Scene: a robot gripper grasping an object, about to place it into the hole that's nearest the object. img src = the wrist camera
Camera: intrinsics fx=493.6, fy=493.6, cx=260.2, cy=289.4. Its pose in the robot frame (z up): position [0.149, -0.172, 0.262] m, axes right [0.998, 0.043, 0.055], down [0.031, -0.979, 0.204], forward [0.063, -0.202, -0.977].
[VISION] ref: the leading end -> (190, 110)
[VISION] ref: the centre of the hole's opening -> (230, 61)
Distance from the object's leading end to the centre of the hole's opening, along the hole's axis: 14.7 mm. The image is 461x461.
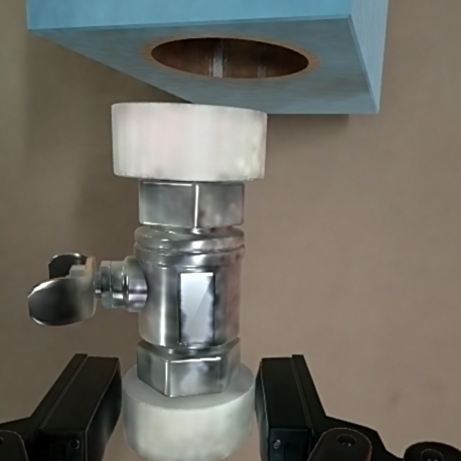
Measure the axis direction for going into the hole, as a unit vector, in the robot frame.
[0.00, 1.00, 0.00]

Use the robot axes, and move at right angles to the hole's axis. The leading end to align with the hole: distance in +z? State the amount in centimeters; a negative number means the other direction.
-0.43

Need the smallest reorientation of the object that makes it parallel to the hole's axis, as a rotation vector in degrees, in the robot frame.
[-4, 0, 0]

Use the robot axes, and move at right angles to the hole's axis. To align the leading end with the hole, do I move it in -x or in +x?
+x

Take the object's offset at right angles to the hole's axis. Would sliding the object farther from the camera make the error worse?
No

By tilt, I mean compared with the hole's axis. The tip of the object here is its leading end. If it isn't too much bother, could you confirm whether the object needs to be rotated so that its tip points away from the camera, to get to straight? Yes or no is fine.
Yes

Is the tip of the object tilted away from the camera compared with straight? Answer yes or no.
no

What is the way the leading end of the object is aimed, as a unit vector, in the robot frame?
[0.00, 1.00, 0.07]

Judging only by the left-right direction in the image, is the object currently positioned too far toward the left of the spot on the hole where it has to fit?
Yes

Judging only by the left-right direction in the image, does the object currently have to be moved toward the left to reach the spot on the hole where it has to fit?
No

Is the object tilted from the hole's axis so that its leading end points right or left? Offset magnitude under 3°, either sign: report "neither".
neither
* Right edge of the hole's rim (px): (307, 66)
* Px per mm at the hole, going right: 3.5
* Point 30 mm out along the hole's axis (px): (227, 167)
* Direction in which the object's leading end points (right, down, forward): [0.04, -0.96, -0.27]
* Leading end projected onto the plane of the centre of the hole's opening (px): (191, 54)
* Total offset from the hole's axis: 1.17 cm
